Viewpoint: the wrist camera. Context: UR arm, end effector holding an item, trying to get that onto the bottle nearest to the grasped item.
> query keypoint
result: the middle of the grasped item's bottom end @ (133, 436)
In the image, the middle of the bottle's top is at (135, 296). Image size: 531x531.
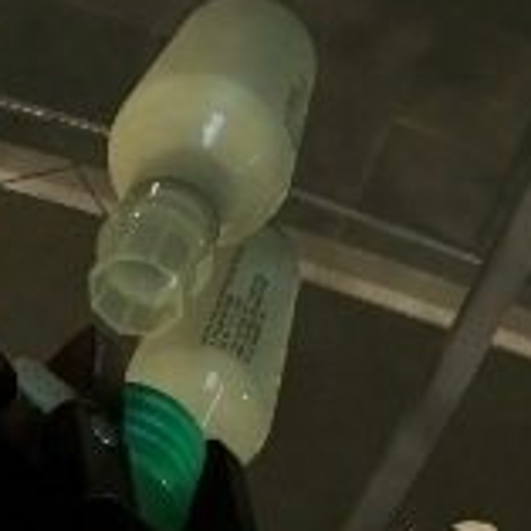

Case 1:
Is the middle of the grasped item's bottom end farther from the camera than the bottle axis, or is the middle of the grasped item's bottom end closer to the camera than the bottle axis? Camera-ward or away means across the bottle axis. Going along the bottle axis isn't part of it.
Farther
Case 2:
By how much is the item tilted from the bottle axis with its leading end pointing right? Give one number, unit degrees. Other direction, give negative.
0
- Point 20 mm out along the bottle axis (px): (108, 355)
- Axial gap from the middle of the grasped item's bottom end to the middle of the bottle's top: 31.7 mm
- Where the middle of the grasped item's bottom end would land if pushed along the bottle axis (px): (172, 333)
